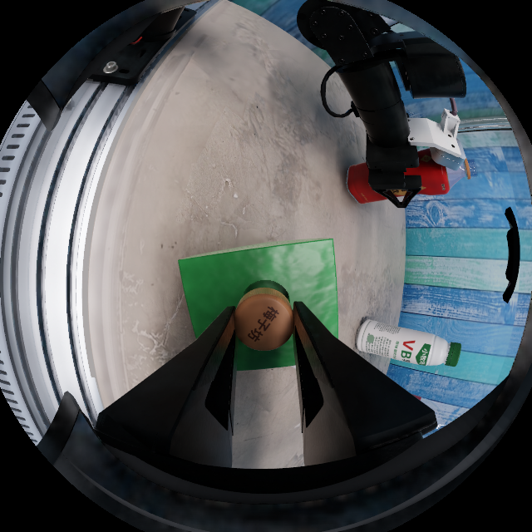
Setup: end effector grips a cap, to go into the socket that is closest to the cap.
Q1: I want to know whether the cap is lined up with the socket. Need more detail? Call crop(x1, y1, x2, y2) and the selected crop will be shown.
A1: crop(220, 240, 340, 360)
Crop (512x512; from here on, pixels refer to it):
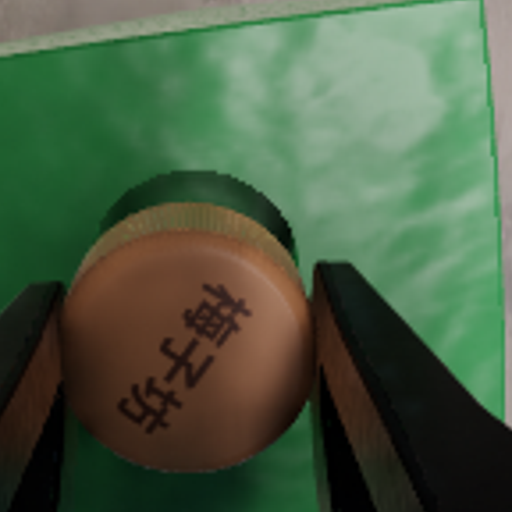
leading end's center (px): [188, 318]
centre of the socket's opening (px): [193, 272]
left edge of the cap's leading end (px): [69, 310]
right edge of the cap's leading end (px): [307, 323]
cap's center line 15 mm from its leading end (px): [185, 362]
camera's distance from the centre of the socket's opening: 13.2 cm
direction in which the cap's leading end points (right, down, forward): [0.01, -0.09, 1.00]
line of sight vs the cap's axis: 19°
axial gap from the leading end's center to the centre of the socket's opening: 2.38 cm
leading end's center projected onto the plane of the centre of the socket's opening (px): [191, 258]
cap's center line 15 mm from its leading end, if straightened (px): [185, 369]
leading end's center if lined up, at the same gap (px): [190, 334]
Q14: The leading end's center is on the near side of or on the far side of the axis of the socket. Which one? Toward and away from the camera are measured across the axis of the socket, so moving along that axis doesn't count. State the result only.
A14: near side
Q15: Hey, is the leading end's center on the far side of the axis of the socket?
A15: no
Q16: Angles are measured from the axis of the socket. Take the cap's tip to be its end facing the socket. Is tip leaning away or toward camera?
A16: away
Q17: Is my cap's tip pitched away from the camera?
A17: Yes.
